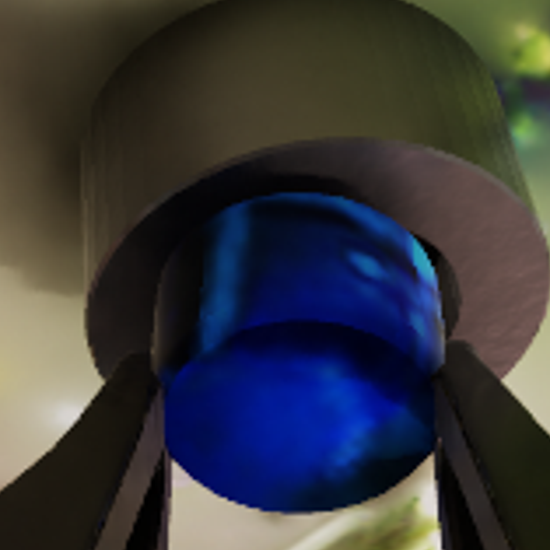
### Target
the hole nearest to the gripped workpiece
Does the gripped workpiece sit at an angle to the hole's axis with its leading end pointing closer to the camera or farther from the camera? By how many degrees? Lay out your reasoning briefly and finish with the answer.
Leading end at (298, 304)
20 mm back along its center line: (300, 413)
If it were straight, that would be at (317, 423)
The difference has a component of 11.5 px closer to the camera
At about 5.1 px/mm, that's 11.5 / 5.1 = 2.3 mm
Its back end leans asin(2.3 / 20) = 7° that way, so its leading end points farther from the camera
=> 7° farther

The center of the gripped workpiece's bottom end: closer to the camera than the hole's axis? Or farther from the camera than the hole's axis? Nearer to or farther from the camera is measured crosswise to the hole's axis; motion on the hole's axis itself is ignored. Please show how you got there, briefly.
Leading end at (298, 304), hole at (322, 319)
Gap along the axis ≈ 5.7 mm
Pushed straight in, it lands at (293, 274)
Its miss has a component of 49.2 px closer to the camera
Scale that way ≈ 4.97 px/mm
Offset = 49.2 / 4.97 = 9.9 mm
=> closer

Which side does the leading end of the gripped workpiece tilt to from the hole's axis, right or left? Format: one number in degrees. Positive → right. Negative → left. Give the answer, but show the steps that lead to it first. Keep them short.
Leading end at (298, 304)
20 mm back along its center line: (300, 413)
If it were straight, that would be at (317, 423)
The difference has a component of 15.4 px left
At about 8.21 px/mm, that's 15.4 / 8.21 = 1.9 mm
Its back end leans asin(1.9 / 20) = 5° that way, so its leading end points right
=> 5

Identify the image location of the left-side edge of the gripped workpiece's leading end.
(159, 319)

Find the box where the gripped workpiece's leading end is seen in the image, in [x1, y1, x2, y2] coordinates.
[158, 193, 438, 404]

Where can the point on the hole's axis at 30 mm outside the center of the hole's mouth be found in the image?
(353, 495)

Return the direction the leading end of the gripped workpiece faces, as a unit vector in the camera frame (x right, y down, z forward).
[-0.02, -0.64, 0.77]

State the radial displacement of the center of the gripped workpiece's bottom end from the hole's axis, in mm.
10.3
